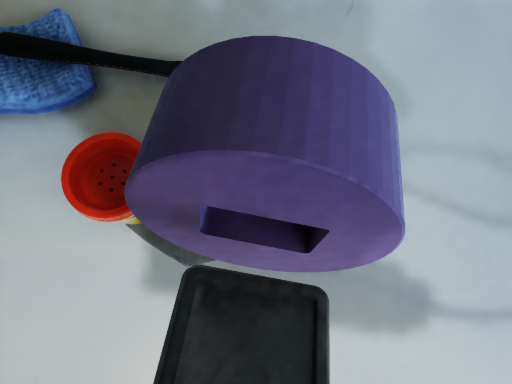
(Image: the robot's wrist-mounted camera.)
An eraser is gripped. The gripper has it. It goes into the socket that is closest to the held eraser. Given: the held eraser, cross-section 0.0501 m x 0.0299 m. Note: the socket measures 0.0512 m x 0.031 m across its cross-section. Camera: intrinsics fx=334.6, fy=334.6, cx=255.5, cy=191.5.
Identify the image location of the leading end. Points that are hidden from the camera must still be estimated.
(252, 288)
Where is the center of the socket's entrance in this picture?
(259, 231)
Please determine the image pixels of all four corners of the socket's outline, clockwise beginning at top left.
(199, 204), (330, 230), (308, 254), (200, 233)
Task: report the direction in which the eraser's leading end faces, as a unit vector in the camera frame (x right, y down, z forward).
[0.13, -0.80, 0.59]
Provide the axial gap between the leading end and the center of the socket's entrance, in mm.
24.7
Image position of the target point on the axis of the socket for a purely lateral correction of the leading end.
(250, 290)
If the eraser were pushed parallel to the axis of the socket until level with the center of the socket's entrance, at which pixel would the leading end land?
(261, 227)
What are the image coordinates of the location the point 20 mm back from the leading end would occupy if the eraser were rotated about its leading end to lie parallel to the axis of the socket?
(243, 346)
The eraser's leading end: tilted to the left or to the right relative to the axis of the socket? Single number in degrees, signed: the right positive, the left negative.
-1
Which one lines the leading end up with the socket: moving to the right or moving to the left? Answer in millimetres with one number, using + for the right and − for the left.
-0.6
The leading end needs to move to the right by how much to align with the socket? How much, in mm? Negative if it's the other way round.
-0.6
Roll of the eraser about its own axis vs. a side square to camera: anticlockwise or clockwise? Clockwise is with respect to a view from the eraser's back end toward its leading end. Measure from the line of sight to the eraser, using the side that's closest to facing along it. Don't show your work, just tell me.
clockwise
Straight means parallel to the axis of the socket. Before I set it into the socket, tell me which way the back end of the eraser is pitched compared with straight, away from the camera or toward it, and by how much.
Toward the camera by 7°
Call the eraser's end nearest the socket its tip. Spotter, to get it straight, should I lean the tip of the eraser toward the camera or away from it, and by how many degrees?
Toward the camera, 7°
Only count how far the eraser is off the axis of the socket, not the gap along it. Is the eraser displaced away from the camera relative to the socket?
No
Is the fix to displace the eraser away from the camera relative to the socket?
Yes
